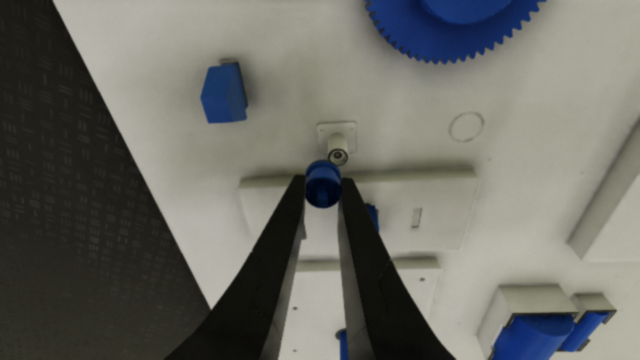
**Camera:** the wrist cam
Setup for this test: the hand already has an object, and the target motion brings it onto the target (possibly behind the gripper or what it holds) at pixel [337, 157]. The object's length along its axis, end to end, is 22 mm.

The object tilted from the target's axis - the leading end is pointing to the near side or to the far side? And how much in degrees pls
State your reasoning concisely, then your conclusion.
If it were straight, the object would be seen about 35° from end-on
It's seen about 25° from end-on
Its rear end leans 35 - 25 = 10° to the near side, so its leading end points to the far side
=> far side, 10°

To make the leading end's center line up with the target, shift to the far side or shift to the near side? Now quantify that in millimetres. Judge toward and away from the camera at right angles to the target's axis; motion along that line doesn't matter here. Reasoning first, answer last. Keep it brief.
Leading end at (322, 175), target at (337, 157)
Gap along the axis ≈ 6.8 mm
Pushed straight on, it lands at (323, 166)
Its miss has a component of 8.9 px to the far side
Scale that way ≈ 2.0 px/mm
Offset = 8.9 / 2.0 = 4.4 mm
=> near side, 4.4 mm

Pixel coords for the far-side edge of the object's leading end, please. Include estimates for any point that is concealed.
(323, 191)

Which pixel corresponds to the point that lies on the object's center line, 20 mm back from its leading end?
(322, 199)

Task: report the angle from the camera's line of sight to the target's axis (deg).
32°

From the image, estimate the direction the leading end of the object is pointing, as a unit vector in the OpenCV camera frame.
[0.01, -0.43, 0.90]
